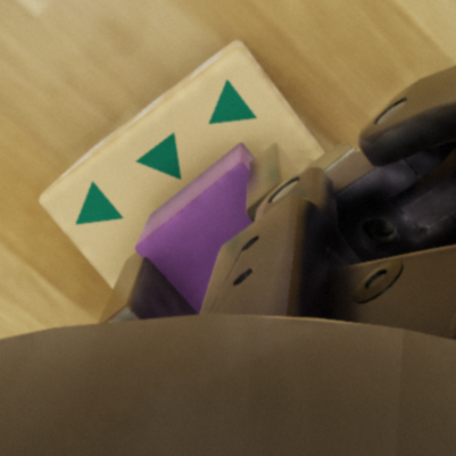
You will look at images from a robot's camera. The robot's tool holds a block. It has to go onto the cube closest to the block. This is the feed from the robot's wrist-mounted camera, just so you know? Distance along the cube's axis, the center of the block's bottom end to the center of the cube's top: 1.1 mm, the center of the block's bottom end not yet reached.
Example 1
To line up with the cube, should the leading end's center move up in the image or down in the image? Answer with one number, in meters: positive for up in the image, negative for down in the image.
0.0001

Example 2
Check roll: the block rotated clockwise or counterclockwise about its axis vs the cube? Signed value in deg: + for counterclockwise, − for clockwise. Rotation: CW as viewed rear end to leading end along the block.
2

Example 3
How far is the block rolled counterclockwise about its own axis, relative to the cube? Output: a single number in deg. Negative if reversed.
2

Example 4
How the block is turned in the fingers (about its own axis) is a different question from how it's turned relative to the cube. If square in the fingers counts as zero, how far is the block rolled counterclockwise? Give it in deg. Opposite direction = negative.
0

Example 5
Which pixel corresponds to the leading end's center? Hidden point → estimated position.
[233, 224]

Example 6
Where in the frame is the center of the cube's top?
[215, 222]

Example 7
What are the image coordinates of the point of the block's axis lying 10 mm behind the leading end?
[233, 236]

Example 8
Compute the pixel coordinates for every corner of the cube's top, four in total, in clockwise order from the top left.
[34, 200], [239, 44], [388, 244], [193, 387]

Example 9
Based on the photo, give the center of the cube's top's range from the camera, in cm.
17.9 cm

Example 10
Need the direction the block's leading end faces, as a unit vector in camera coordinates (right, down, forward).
[-0.07, -0.20, 0.98]

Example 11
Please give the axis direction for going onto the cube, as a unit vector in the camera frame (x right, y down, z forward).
[-0.08, -0.20, 0.98]

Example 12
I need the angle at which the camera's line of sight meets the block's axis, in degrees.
14°

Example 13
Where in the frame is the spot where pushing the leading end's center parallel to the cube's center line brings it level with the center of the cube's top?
[233, 223]

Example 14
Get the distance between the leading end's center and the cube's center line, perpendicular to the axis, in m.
0.0039 m

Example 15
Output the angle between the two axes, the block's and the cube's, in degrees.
1°
